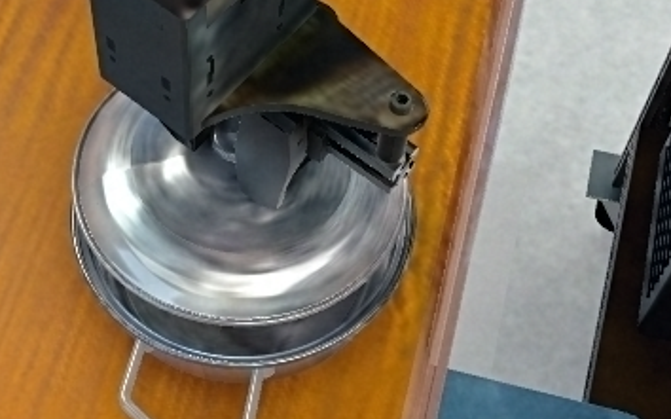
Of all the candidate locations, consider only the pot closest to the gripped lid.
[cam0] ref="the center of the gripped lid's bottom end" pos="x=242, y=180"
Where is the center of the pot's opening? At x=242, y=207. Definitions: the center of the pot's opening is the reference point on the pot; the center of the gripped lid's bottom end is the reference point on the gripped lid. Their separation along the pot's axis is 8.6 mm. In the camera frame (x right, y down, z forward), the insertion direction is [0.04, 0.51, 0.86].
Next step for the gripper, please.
Tilt the gripped lid's rear end 2° toward the viewer, pivoting on its leading end. Shift the gripped lid 4.1 mm toward the viewer. Then push it straight in.
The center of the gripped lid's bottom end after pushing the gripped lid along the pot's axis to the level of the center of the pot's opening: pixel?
x=242, y=195
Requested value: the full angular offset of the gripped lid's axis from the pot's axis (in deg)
3
